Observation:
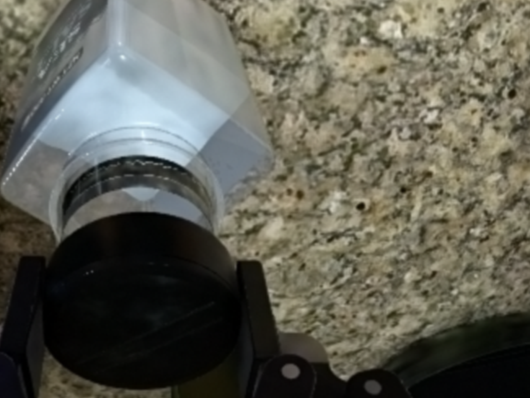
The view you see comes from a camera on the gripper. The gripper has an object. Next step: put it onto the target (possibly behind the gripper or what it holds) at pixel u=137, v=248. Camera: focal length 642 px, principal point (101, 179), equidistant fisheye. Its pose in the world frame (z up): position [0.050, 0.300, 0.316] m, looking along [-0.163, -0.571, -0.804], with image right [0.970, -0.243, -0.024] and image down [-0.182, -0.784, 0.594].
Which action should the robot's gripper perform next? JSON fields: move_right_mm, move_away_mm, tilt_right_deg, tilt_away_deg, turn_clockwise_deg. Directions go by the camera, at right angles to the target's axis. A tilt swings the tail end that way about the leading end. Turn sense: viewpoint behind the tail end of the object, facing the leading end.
{"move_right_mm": -0.6, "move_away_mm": -3.2, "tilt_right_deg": 1, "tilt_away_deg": -1, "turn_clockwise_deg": 0}

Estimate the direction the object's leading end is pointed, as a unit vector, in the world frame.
[0.02, 0.01, -1.00]

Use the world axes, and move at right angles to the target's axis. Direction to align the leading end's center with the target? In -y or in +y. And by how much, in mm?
+y, 3 mm

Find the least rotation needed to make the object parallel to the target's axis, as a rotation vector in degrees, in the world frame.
[0, 1, 0]

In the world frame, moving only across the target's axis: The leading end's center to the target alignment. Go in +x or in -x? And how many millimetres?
0 mm
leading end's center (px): (141, 283)
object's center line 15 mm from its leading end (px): (141, 322)
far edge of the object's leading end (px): (142, 342)
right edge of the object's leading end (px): (235, 280)
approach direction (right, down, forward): [0.02, -0.59, 0.80]
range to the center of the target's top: 19.1 cm
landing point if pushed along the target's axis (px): (140, 256)
